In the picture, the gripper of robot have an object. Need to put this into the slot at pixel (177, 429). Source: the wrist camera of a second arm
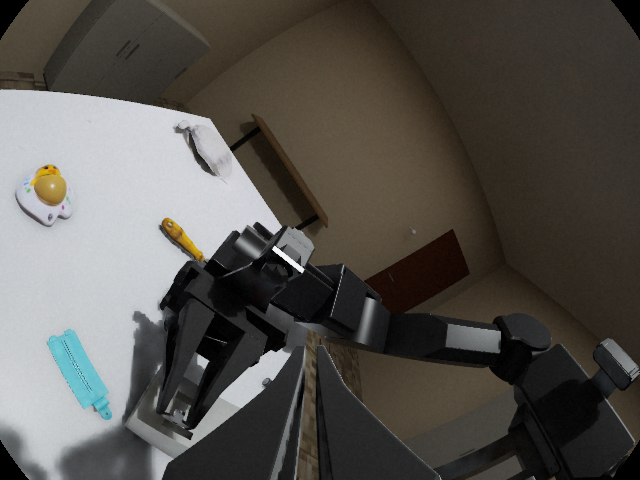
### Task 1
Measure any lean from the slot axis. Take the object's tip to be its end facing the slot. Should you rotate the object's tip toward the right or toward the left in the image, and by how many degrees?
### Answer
Toward the left, 5°
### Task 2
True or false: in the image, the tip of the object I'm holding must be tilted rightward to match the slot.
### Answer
False
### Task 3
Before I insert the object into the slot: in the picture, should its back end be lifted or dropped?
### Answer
Lifted
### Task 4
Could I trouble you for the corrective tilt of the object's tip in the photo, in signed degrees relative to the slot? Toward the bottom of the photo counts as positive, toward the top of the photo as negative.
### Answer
+14°
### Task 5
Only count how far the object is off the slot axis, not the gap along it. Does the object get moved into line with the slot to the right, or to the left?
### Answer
right
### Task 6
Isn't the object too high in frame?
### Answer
No
